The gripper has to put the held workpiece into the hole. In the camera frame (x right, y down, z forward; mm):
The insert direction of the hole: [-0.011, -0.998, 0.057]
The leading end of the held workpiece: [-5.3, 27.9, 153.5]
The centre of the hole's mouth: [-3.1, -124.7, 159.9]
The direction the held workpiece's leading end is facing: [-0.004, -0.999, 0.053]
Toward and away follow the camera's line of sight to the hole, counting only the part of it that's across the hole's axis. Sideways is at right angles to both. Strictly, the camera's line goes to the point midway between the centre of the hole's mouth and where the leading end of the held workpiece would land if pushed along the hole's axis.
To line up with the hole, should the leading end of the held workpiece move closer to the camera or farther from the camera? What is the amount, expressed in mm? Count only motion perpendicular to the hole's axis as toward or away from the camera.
Closer, 2.4 mm
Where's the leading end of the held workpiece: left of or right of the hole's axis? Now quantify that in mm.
Left, 3.9 mm
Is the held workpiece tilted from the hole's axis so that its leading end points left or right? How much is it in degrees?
0°
